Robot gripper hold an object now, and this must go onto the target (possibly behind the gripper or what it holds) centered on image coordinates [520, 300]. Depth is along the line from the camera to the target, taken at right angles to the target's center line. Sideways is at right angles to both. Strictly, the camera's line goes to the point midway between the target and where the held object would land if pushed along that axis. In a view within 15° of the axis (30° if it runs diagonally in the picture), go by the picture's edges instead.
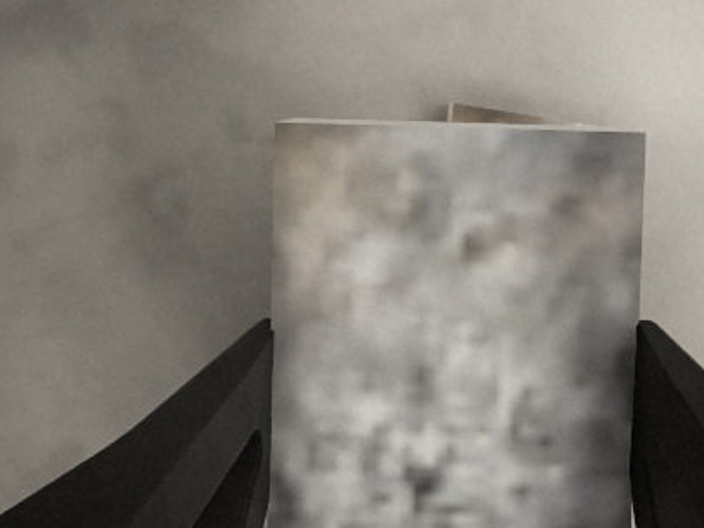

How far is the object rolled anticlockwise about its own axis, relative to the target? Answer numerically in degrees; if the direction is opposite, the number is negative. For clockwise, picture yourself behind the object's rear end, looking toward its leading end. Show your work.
Across its leading end, its midline runs from (290, 357) to (618, 364)
Matched to the target, that would run from (292, 336) to (616, 385)
So it's rolled about 8° anticlockwise
So: +8
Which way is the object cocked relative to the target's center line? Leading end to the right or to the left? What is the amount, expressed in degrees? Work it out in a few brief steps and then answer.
Leading end at (455, 361)
10 mm back along its center line: (454, 387)
If it were straight, that would be at (464, 385)
The difference has a component of 9.4 px to the left
At about 7.28 px/mm, that's 9.4 / 7.28 = 1.3 mm
Its rear end leans asin(1.3 / 10) = 7° that way, so its leading end points to the right
So: right, 7 deg
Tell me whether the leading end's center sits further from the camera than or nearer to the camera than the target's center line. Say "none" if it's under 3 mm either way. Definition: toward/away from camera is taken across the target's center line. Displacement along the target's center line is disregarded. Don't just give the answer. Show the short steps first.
Leading end at (455, 361), target at (520, 300)
Gap along the axis ≈ 47.5 mm
Pushed straight on, it lands at (427, 285)
Its miss has a component of 61.6 px nearer to the camera
Scale that way ≈ 4.51 px/mm
Offset = 61.6 / 4.51 = 13.7 mm
So: nearer
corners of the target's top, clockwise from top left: (452, 101), (642, 132), (585, 491), (393, 476)
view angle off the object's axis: 20 deg
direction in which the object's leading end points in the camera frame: [-0.02, -0.04, 1.00]
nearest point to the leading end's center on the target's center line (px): (583, 379)
